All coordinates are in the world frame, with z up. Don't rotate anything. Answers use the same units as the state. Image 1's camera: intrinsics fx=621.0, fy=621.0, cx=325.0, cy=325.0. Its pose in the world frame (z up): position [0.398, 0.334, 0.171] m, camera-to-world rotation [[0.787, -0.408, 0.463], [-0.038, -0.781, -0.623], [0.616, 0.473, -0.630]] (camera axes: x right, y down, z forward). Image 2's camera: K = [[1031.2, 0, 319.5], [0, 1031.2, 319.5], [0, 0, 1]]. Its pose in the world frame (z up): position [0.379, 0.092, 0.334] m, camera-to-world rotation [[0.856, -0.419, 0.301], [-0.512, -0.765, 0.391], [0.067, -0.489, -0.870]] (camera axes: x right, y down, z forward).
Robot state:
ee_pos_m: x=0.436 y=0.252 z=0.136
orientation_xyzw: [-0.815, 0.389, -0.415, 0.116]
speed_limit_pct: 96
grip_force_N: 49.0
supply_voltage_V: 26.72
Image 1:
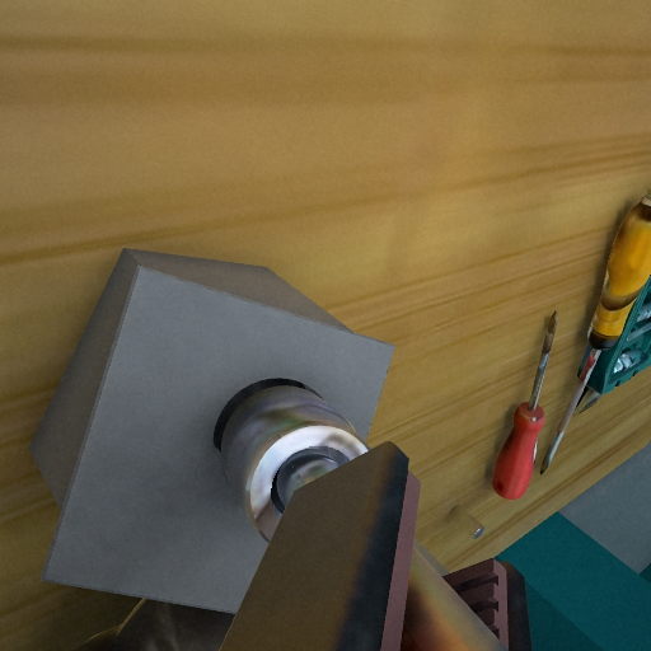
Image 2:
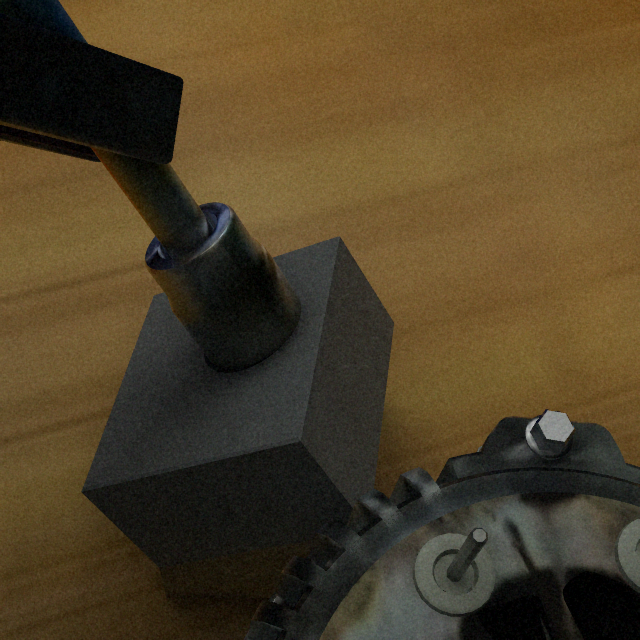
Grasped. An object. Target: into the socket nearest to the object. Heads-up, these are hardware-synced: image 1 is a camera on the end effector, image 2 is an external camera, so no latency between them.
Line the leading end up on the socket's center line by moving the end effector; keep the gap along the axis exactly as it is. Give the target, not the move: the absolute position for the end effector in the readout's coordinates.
x=0.435 y=0.253 z=0.135
